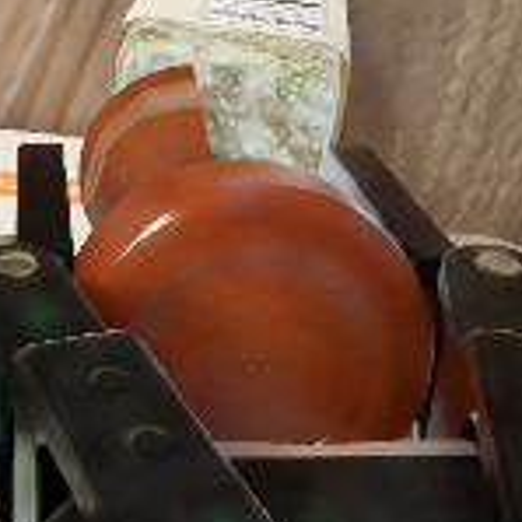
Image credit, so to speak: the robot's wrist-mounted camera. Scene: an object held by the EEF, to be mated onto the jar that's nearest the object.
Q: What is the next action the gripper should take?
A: Swing the object's tail end 14.2° left and 10.7° to the far side, pivoting on its leading end. Shift the object 7.3 mm left and 3.7 mm to the far side. Then slide it straight on.
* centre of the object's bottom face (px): (229, 324)
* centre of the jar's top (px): (198, 210)
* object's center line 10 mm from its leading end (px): (245, 359)
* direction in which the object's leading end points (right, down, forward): [-0.04, -0.24, 0.97]
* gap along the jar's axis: 36.3 mm
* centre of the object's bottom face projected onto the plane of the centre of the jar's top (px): (248, 199)
